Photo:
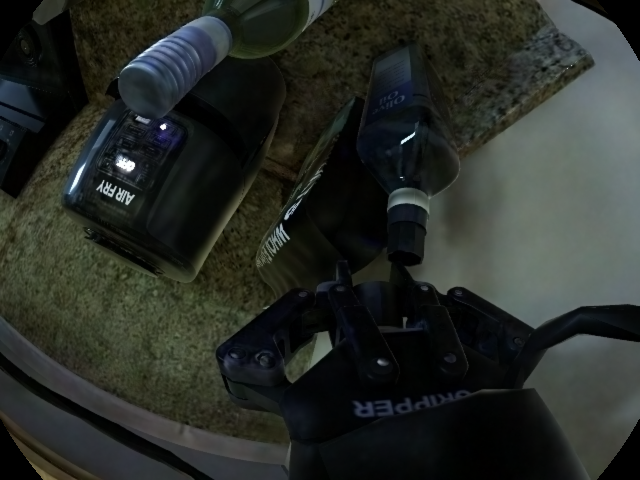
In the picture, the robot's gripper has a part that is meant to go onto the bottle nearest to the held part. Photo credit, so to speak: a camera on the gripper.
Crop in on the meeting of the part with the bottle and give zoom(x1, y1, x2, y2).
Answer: zoom(300, 200, 450, 350)
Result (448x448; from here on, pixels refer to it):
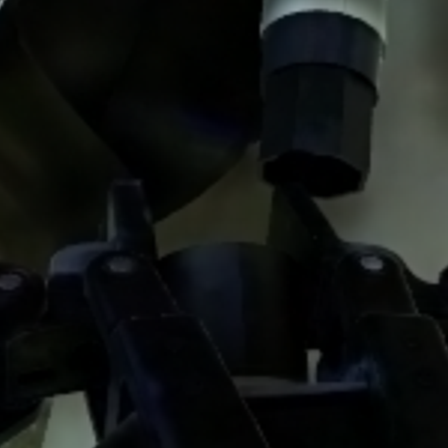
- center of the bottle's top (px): (312, 176)
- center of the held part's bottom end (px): (220, 276)
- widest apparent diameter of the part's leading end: 156 px
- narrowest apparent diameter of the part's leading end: 63 px
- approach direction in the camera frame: [0.23, -0.87, 0.43]
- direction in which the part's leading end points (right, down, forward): [0.04, -0.81, 0.59]
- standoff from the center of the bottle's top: 27.2 mm
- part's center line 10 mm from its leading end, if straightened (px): (213, 322)
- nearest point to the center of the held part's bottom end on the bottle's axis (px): (299, 293)
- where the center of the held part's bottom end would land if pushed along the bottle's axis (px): (238, 157)
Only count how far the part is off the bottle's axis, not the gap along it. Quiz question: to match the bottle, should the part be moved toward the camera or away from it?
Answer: Away from it
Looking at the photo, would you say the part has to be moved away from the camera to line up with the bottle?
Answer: Yes
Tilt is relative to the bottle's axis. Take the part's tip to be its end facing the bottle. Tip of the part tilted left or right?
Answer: Left
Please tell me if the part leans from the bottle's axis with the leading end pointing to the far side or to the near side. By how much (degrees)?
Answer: 7° to the far side
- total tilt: 14°
